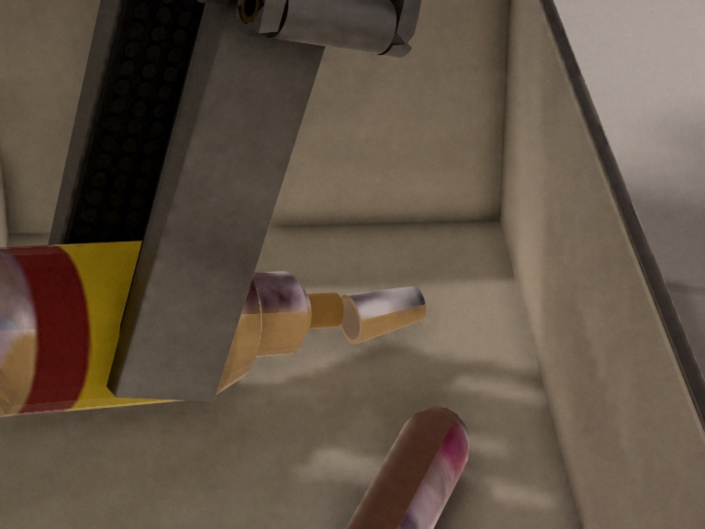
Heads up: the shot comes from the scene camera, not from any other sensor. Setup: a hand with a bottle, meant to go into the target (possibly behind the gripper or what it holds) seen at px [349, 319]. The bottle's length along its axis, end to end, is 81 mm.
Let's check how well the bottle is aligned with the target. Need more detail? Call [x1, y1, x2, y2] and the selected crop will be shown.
[190, 190, 380, 380]
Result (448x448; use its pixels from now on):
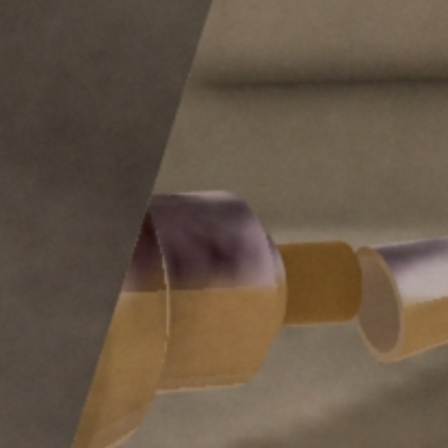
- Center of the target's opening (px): [376, 304]
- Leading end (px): [341, 281]
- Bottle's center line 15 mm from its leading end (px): [195, 291]
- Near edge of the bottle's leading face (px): [362, 277]
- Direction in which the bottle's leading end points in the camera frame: [0.86, -0.05, 0.51]
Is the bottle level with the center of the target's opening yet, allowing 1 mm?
Yes
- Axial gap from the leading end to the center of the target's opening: 0.8 mm
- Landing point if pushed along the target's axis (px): [349, 279]
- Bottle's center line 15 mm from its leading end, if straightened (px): [192, 316]
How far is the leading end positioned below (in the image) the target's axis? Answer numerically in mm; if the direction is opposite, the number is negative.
-2.7
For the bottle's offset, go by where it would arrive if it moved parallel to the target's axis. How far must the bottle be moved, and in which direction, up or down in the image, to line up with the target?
2.7 mm down
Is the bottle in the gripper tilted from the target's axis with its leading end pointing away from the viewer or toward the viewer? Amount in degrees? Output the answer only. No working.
Away, 6 deg
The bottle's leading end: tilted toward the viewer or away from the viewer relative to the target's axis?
Away
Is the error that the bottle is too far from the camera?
Yes
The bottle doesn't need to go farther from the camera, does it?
No, it doesn't.
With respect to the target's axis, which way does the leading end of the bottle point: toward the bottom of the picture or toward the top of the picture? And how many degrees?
Down, 8 deg
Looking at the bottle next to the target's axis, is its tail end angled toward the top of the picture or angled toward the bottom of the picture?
Up
